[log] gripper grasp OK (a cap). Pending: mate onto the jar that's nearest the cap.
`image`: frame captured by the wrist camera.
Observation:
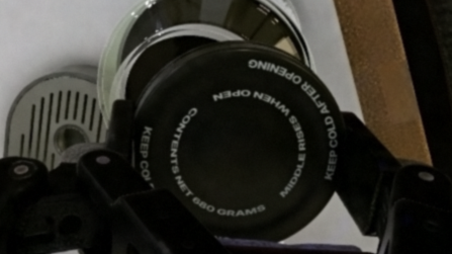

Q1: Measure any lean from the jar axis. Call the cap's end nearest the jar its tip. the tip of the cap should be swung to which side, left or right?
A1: right

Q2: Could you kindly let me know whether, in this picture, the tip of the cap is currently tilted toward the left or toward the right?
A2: The tip is tilted toward the left.

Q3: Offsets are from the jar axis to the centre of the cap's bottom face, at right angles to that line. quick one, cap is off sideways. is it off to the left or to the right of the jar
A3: to the right

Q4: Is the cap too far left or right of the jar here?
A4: right

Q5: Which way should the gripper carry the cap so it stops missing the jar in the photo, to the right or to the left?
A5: It should carry it to the left.
